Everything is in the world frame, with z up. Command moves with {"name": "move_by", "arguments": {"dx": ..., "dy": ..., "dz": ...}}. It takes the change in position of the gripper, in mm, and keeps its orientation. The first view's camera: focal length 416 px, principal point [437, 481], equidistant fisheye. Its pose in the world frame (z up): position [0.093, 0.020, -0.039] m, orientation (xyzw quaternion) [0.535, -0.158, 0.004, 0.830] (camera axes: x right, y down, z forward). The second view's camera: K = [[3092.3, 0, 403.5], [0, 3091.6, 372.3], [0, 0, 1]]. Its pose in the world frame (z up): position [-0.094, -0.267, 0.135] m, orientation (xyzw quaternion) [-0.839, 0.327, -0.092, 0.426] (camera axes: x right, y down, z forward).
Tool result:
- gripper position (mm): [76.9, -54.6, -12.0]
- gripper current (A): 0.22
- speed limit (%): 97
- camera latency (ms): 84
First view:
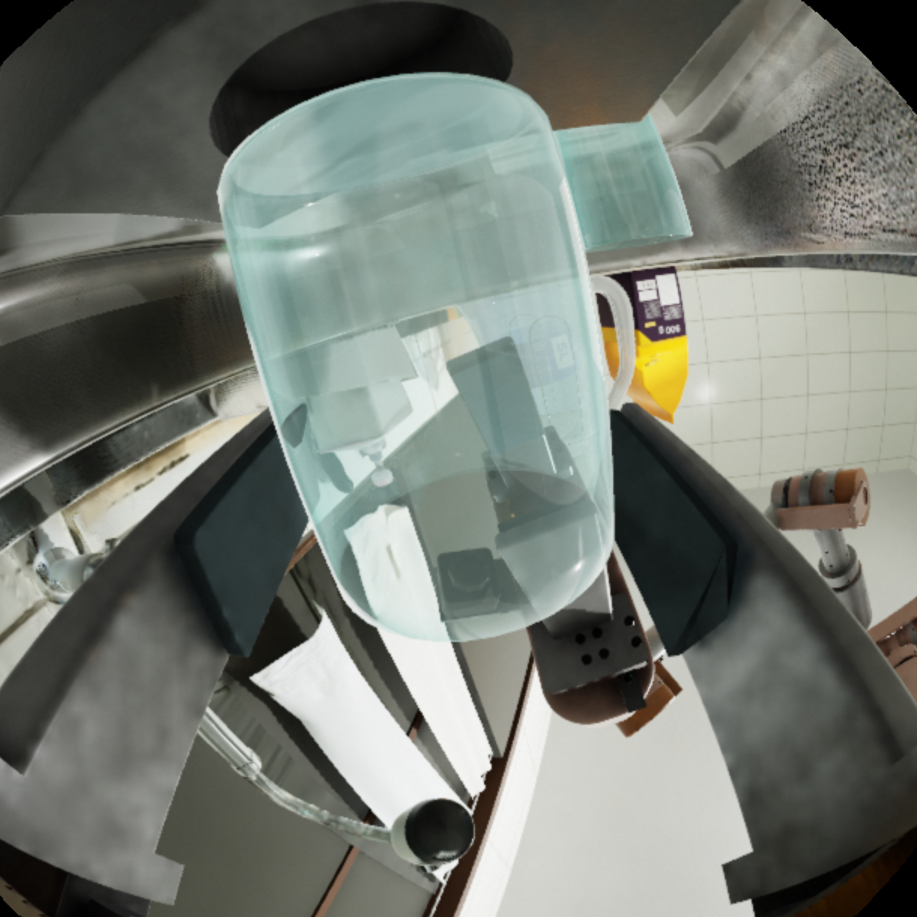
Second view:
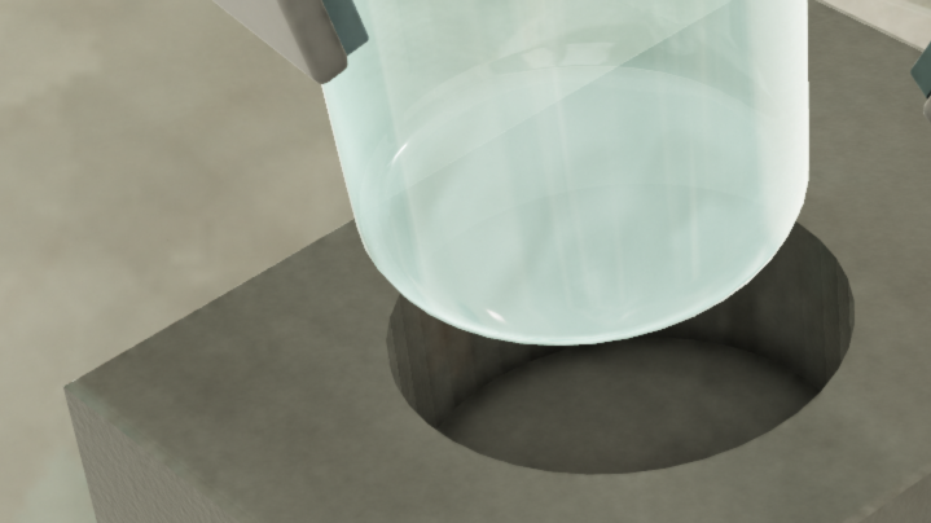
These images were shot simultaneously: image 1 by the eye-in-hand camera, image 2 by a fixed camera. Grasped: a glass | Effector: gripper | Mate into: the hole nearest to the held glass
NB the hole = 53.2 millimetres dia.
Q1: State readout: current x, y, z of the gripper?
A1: [76.9, -54.6, -12.0]
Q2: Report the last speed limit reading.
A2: 97%
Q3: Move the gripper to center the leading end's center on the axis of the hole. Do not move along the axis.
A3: {"name": "move_by", "arguments": {"dx": -1.4, "dy": -6.0, "dz": 0.0}}
